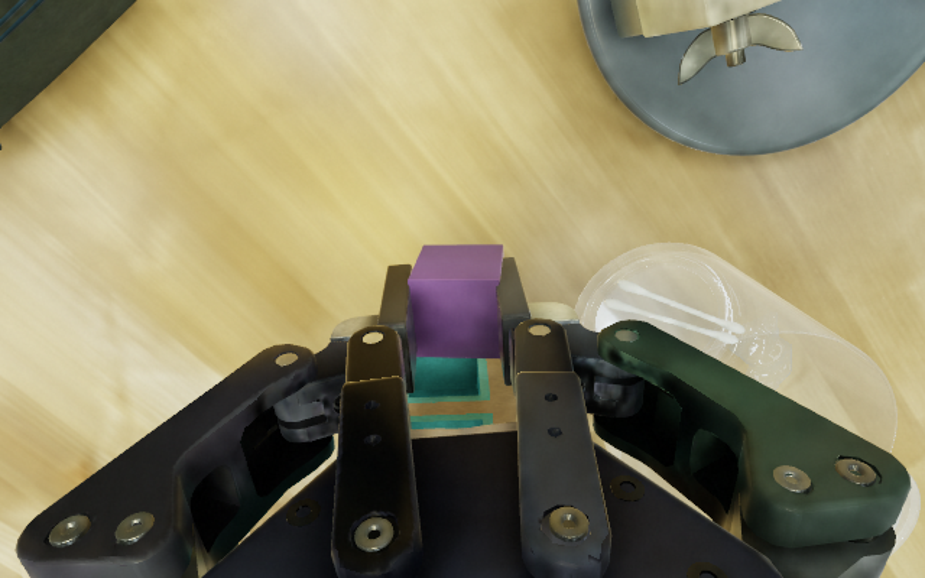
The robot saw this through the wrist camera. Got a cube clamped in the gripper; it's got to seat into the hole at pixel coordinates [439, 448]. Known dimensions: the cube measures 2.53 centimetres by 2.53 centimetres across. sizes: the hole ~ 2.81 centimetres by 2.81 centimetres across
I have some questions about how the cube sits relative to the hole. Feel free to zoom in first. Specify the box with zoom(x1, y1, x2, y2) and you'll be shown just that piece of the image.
zoom(260, 240, 580, 560)
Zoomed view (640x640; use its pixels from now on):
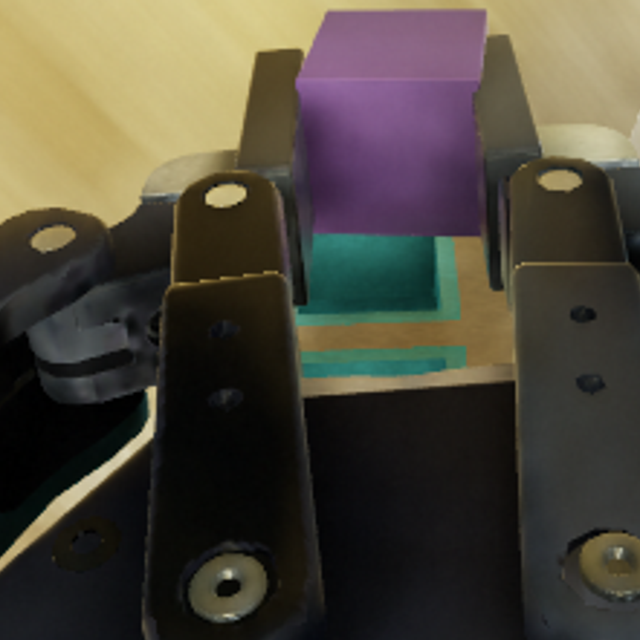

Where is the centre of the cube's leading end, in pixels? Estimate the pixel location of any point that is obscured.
[405, 191]

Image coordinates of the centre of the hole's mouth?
[359, 416]

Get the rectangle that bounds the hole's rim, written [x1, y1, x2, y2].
[258, 358, 456, 485]

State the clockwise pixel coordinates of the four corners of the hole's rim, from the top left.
[275, 364], [446, 358], [456, 477], [258, 485]

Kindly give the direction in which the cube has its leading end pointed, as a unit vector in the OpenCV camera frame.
[0.05, 0.89, 0.45]

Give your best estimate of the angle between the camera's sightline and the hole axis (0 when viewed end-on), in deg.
51

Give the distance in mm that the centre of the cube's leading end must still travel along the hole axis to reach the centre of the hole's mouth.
30 mm

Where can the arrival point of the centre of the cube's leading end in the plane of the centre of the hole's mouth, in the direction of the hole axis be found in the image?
[410, 352]

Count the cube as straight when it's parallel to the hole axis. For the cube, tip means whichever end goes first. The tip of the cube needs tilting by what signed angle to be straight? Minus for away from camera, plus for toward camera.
+4°

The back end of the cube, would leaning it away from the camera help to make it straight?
Yes

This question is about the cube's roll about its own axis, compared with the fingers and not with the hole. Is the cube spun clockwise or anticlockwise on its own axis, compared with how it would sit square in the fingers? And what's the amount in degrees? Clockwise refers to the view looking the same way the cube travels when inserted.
9° clockwise

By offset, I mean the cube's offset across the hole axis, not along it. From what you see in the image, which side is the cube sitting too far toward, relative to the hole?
The right

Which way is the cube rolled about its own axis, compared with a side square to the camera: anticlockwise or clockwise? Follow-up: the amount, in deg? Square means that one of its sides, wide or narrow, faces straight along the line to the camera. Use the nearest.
8° clockwise

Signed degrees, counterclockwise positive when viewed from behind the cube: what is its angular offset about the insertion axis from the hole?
-8

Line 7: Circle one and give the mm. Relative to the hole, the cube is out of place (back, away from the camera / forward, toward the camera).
Back, away from the camera, 16 mm

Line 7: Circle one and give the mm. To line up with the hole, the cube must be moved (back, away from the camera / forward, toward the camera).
Forward, toward the camera, 16 mm
